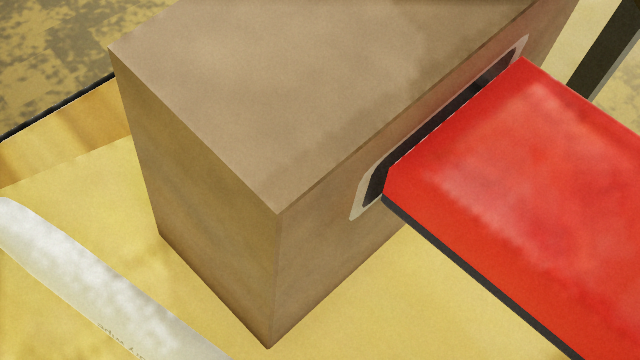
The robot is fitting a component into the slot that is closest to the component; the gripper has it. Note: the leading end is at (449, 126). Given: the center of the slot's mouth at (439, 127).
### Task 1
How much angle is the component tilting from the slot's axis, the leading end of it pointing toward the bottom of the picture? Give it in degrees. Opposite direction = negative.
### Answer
4
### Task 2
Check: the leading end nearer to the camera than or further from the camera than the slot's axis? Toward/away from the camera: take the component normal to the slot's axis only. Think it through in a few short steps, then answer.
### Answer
Leading end at (449, 126), slot at (439, 127)
Gap along the axis ≈ 1.4 mm
Pushed straight in, it lands at (446, 123)
Its miss has a component of 1.9 px further from the camera
Scale that way ≈ 0.74 px/mm
Offset = 1.9 / 0.74 = 2.6 mm
Final answer: Further
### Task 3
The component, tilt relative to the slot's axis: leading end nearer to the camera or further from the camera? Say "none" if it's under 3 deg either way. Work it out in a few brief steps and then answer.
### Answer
If it were straight, the component would be seen about 78° from end-on
It's seen about 76° from end-on
Its tail end leans 78 - 76 = 2° nearer to the camera, so its leading end points further from the camera
Final answer: none
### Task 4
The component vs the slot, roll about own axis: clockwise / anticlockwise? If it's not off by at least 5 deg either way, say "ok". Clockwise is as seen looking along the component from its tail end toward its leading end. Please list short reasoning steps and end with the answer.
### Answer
Across its leading end, its midline runs from (384, 184) to (508, 74)
Matched to the slot, that would run from (383, 188) to (509, 70)
So it's rolled about 3° clockwise
Final answer: ok
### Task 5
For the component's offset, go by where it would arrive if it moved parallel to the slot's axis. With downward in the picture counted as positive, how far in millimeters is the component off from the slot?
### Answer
-2.0 mm
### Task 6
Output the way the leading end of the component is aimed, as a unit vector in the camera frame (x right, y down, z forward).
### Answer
[-0.72, -0.61, 0.33]
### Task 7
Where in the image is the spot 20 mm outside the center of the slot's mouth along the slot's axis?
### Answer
(494, 174)
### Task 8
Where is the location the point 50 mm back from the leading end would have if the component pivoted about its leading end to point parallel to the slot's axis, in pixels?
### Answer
(591, 248)
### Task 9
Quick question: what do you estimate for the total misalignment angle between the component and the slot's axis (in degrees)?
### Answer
4 deg
